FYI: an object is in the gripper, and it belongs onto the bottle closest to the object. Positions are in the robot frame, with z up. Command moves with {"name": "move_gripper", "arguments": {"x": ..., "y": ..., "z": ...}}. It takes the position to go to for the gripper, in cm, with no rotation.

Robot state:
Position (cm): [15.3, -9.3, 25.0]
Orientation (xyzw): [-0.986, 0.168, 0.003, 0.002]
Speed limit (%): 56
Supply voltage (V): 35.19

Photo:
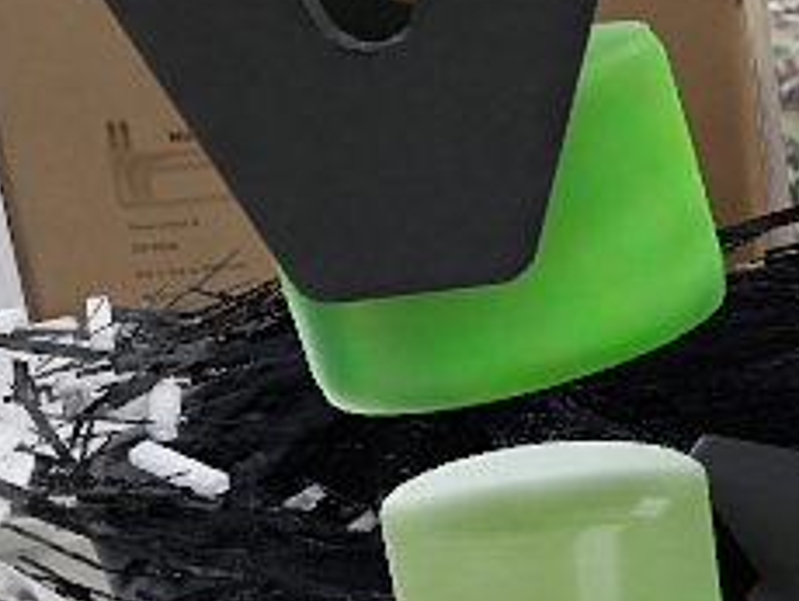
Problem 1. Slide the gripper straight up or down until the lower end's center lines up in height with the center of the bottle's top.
{"name": "move_gripper", "arguments": {"x": 15.3, "y": -9.3, "z": 23.9}}

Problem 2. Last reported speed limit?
56%
